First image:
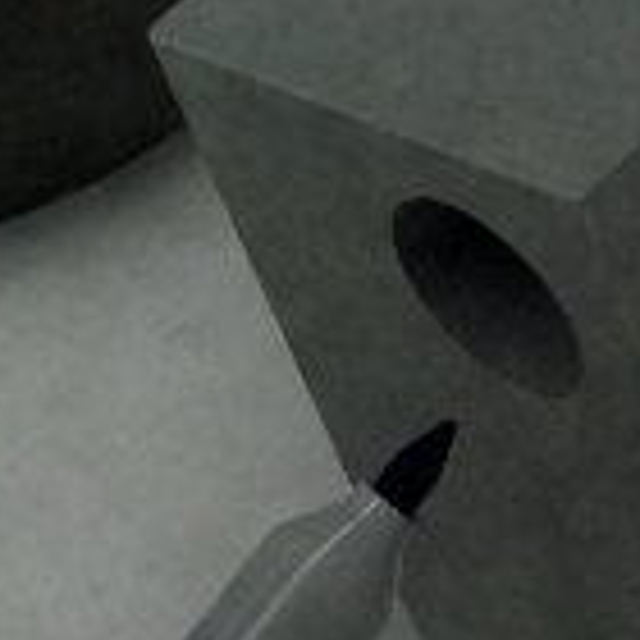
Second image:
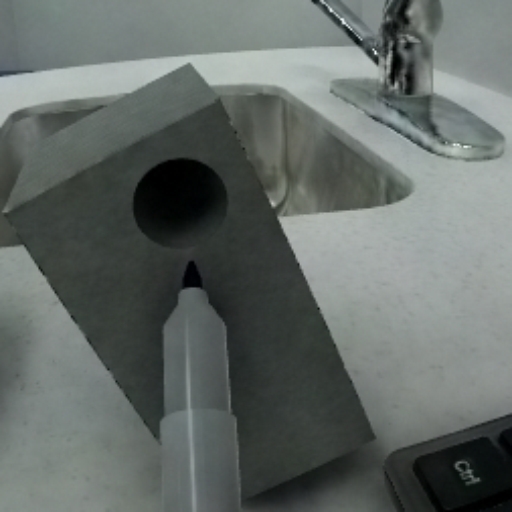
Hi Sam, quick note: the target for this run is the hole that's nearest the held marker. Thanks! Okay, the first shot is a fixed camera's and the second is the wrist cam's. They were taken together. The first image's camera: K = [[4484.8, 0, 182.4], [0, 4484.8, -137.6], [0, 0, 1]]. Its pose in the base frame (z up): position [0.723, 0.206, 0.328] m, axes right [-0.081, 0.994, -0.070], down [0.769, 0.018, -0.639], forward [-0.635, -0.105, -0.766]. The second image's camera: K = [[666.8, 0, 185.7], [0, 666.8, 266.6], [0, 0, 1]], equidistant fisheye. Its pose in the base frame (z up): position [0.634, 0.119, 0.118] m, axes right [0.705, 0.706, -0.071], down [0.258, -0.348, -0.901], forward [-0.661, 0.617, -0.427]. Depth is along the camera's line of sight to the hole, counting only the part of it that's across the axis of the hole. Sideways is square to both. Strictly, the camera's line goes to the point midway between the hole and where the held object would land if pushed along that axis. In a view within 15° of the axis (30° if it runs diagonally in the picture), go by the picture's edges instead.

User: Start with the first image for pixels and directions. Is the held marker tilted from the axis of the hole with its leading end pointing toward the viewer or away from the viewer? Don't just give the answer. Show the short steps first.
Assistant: If it were straight, the held marker would be seen about 67° from end-on
It's seen about 99° from end-on
Its tail end leans 99 - 67 = 32° away from the viewer, so its leading end points toward the viewer
Answer: Toward
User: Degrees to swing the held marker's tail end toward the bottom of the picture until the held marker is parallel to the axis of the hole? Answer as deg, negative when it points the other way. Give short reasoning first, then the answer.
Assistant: Leading end at (454, 420)
10 mm back along its center line: (364, 534)
If it were straight, that would be at (355, 515)
The difference has a component of 20.3 px toward the bottom of the picture
At about 14.93 px/mm, that's 20.3 / 14.93 = 1.4 mm
Its tail end leans asin(1.4 / 10) = 8° that way, so its leading end points toward the top of the picture
Answer: -8
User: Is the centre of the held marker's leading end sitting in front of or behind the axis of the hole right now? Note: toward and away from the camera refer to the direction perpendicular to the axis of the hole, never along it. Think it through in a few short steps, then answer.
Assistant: The first image: leading end at (454, 420), hole at (486, 298)
The second image: leading end at (191, 260), hole at (180, 204)
Let g be the gap along the axis, d the offset away from the first image's camera, and s the offset downward in the first image
s ≈ 4.4 mm
In the first image it looks 7.3 mm out along the axis: 0.91 g + 0.41 d = 7.3
In the second image it looks 10.0 mm out along the axis: 0.35 g + 0.77 d + 0.54 s = 10.0
Solving: g = 4.5 mm, d = 7.9 mm
Answer: Behind
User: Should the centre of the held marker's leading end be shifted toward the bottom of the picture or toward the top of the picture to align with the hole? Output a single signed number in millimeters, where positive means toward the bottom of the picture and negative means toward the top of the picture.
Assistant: -4.4
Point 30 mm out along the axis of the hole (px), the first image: (177, 591)
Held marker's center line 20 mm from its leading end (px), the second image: (195, 363)
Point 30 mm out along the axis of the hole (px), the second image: (201, 277)
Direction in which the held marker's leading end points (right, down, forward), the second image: [-0.03, -0.84, 0.54]
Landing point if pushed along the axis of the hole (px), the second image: (188, 250)
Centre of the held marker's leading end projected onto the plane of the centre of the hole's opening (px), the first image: (497, 379)
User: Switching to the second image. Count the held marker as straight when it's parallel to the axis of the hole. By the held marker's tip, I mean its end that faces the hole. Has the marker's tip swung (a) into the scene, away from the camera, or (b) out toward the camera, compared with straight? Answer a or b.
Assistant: b
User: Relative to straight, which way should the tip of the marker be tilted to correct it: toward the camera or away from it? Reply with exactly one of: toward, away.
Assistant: away
